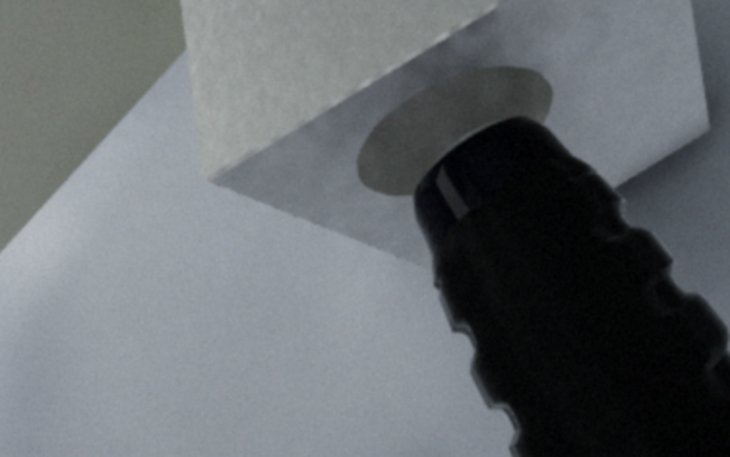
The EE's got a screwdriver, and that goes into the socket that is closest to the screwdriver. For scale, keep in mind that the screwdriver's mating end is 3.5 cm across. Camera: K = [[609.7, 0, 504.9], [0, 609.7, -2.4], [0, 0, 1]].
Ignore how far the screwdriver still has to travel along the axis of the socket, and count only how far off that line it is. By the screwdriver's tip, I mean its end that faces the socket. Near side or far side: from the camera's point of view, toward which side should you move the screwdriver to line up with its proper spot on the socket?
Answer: Far side
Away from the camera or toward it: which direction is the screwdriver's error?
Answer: Toward the camera.
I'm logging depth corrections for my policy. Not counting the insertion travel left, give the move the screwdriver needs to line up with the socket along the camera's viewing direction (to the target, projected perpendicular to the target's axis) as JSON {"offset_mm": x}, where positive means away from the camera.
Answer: {"offset_mm": 3.5}
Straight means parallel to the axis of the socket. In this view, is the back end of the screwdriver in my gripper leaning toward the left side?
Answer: No
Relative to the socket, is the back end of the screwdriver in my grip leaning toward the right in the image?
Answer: Yes
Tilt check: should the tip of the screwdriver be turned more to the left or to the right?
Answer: right
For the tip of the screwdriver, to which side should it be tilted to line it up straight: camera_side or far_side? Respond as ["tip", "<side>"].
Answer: ["tip", "far_side"]
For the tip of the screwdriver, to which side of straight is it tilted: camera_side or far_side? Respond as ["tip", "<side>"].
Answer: ["tip", "camera_side"]
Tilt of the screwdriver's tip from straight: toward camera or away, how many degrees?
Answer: Toward, 7.0°
